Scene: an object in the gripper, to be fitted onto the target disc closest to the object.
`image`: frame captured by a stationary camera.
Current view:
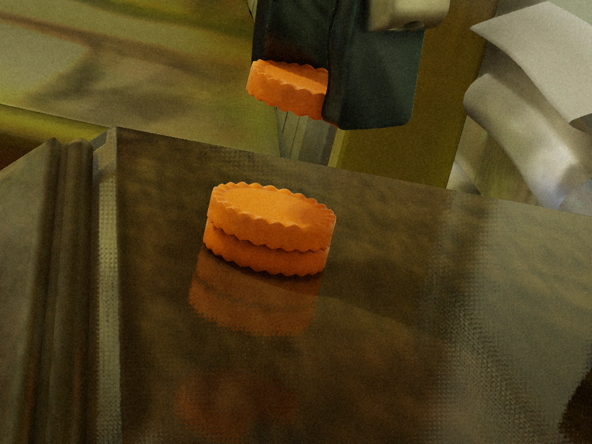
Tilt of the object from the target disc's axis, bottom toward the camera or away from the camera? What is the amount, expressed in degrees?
0°
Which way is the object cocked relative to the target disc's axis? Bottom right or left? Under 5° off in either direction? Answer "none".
none
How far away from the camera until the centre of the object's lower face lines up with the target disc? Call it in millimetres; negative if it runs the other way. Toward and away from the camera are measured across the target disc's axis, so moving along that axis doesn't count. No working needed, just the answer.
-6
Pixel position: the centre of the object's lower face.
(307, 104)
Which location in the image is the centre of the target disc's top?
(274, 203)
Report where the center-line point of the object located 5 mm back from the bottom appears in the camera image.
(312, 85)
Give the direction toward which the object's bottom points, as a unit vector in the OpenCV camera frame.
[-0.24, 0.93, 0.28]
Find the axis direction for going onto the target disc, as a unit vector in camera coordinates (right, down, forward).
[-0.22, 0.93, 0.28]
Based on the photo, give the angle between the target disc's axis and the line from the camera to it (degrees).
74°
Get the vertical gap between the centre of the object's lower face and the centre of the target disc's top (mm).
25 mm
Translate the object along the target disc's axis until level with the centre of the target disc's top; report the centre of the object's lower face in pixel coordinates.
(285, 199)
